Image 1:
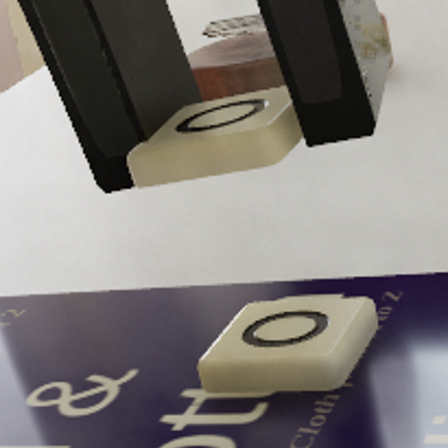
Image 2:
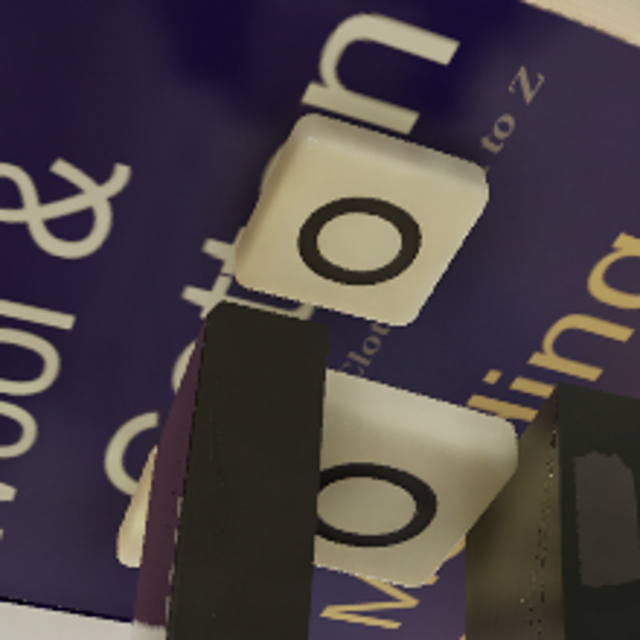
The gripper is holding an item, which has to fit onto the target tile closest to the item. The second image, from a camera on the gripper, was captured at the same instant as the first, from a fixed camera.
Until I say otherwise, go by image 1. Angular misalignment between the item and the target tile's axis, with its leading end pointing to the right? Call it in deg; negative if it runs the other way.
+4
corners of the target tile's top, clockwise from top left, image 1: (244, 300), (377, 293), (334, 359), (190, 364)

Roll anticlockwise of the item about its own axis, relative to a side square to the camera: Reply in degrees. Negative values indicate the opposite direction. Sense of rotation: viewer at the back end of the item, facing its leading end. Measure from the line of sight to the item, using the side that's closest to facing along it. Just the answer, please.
-26
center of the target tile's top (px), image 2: (360, 241)
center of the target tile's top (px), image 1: (286, 327)
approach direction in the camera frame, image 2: [-0.11, -0.79, 0.60]

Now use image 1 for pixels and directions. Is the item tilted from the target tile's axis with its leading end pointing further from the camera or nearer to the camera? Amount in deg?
nearer, 1°
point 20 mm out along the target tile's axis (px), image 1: (254, 182)
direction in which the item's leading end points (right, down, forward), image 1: [0.28, 0.89, 0.37]
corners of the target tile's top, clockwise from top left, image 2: (303, 134), (498, 194), (409, 334), (228, 289)
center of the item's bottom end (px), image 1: (232, 150)

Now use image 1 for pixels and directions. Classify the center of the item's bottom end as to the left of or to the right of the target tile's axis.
left

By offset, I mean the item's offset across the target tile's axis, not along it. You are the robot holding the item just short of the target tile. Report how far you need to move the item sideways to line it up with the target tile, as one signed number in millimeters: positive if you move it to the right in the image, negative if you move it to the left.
+2 mm

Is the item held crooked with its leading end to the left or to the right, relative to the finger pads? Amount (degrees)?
0°

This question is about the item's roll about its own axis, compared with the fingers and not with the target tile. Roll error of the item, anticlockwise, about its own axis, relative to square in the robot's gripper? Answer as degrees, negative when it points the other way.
-5

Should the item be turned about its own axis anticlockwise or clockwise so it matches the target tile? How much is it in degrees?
0°
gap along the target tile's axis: 25 mm
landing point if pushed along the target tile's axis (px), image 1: (274, 338)
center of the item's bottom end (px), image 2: (365, 465)
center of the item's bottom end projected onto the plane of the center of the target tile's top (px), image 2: (341, 263)

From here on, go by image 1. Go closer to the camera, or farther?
Farther.
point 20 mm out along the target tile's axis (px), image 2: (380, 395)
